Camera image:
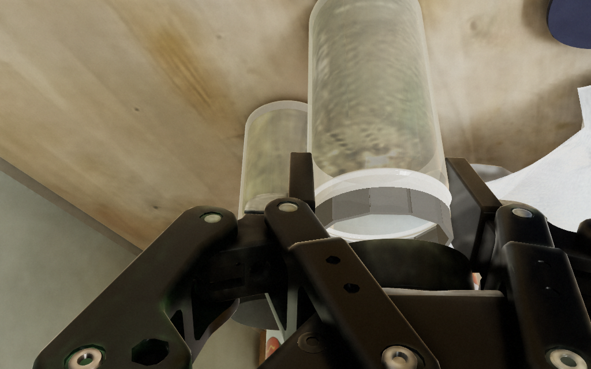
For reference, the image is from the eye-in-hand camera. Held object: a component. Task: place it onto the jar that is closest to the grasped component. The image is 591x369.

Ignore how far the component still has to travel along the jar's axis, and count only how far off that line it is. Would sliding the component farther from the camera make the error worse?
No

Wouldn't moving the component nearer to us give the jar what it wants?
No
